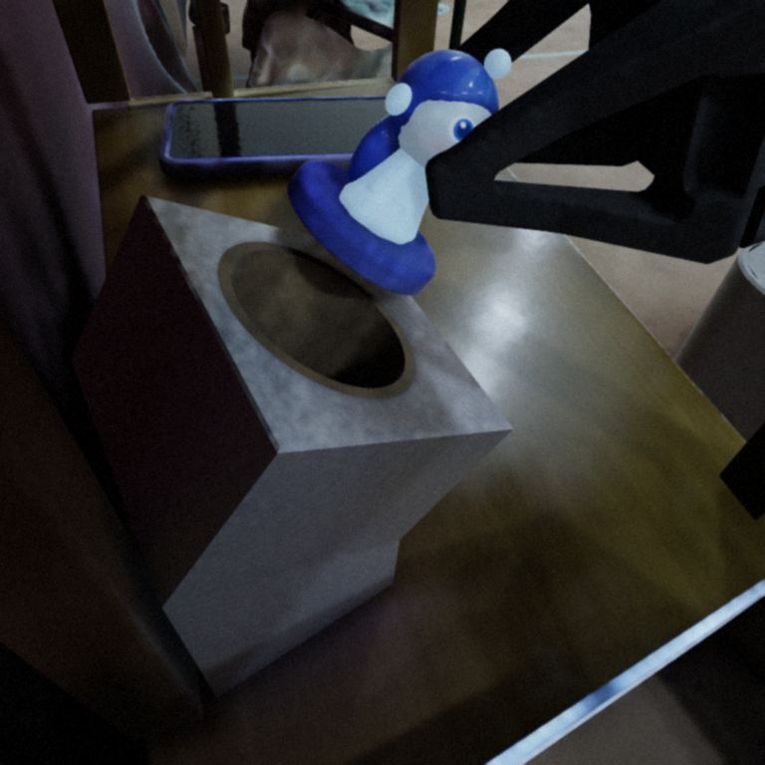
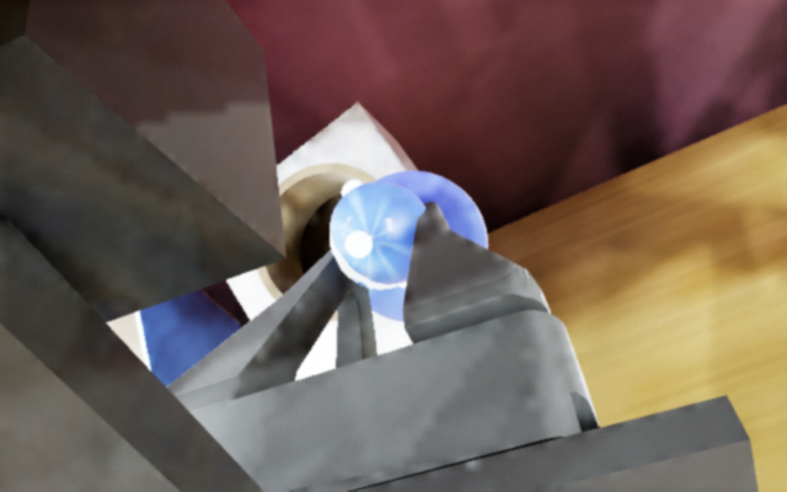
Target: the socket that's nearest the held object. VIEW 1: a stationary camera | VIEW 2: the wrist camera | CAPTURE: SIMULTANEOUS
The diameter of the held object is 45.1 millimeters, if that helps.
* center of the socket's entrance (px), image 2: (326, 241)
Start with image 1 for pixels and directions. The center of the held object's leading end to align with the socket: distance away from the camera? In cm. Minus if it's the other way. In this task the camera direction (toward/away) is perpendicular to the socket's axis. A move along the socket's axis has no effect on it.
-3.16
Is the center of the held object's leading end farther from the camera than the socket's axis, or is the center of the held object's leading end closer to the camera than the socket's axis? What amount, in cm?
3.16 cm farther
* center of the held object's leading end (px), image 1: (358, 236)
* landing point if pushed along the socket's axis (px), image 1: (340, 262)
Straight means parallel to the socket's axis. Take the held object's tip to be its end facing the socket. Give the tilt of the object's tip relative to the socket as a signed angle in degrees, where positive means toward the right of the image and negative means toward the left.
-4°
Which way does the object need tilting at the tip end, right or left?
Right
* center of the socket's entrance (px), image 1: (323, 315)
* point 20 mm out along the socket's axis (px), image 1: (369, 247)
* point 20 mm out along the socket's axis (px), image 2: (302, 234)
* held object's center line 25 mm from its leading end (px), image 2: (392, 244)
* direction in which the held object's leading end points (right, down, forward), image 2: [0.26, 0.03, 0.97]
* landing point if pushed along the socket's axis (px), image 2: (420, 249)
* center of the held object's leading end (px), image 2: (413, 246)
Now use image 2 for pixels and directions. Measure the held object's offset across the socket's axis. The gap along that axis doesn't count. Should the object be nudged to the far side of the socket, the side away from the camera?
Yes
